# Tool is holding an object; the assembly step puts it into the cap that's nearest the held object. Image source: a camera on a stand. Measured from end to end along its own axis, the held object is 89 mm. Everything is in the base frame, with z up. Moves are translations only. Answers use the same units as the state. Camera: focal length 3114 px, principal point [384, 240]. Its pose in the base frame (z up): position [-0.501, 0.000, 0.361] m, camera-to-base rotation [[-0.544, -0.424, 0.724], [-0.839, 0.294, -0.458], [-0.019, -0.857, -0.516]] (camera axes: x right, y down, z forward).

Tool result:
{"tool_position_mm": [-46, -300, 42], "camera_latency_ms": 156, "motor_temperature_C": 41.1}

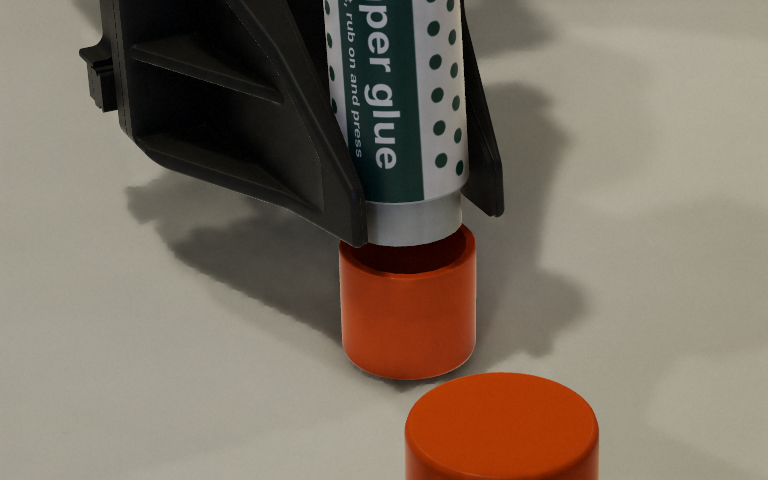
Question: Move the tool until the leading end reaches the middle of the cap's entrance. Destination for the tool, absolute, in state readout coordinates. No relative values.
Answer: [-46, -300, 37]

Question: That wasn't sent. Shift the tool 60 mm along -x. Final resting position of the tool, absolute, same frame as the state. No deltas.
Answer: [-106, -300, 42]
